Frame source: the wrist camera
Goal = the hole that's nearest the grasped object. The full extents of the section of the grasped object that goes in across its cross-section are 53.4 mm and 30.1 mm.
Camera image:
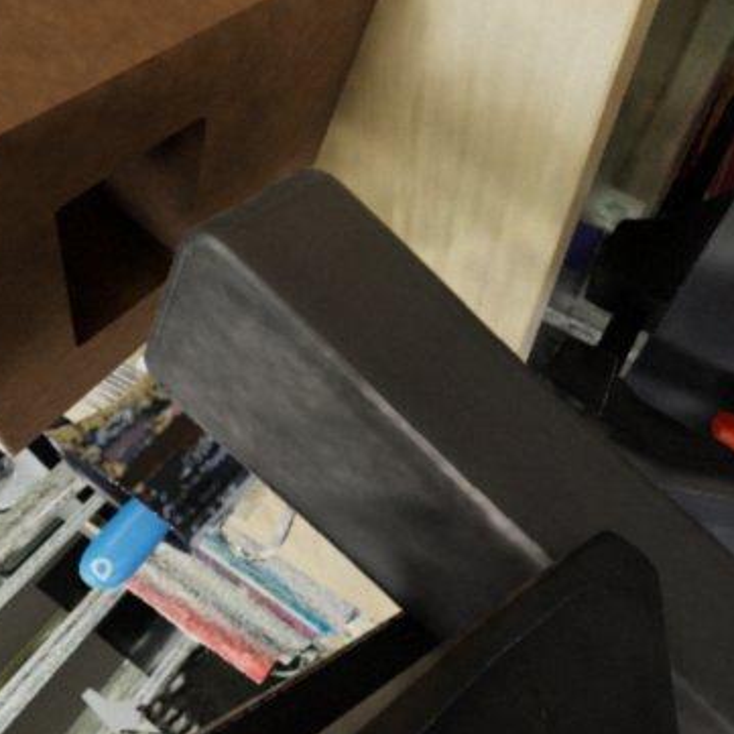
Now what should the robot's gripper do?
Swing the grasped object's rear end 5° up in the image and 3° away from the camera, pivoting on its leading end. Twist it 10° counterclockwise, as seen from its rear end. Move the grasped object 7 mm down in the image and 4 mm away from the camera. Then push it straight in.
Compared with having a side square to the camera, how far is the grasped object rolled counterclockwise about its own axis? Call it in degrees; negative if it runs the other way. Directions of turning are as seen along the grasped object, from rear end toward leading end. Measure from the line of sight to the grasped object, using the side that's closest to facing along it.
-34
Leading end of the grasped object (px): (215, 264)
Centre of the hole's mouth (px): (135, 246)
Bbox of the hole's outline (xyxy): [57, 117, 204, 342]
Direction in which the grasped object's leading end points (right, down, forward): [-0.72, -0.69, -0.02]
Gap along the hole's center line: 14 mm
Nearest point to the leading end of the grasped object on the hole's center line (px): (195, 293)
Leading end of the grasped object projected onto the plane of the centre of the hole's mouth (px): (154, 215)
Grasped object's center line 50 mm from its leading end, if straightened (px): (414, 423)
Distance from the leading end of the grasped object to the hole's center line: 8 mm
